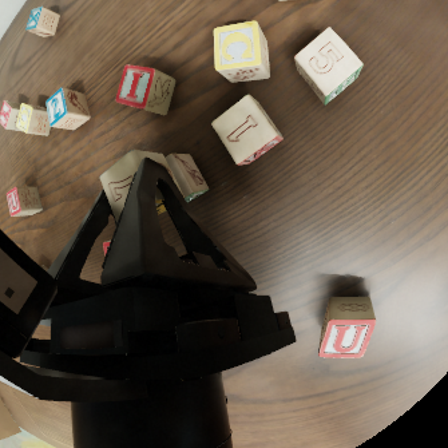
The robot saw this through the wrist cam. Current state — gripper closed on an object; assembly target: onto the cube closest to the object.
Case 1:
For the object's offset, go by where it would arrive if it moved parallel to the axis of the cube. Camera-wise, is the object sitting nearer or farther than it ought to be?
nearer

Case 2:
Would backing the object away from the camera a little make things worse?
No

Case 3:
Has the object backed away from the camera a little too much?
No

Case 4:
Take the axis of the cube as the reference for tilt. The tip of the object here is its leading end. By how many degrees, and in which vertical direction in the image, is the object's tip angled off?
4° down

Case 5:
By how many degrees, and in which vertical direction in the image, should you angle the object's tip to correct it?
4° up

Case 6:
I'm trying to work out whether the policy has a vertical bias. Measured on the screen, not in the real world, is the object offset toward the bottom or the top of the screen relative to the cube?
Bottom

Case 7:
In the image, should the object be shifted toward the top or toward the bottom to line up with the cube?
Toward the top
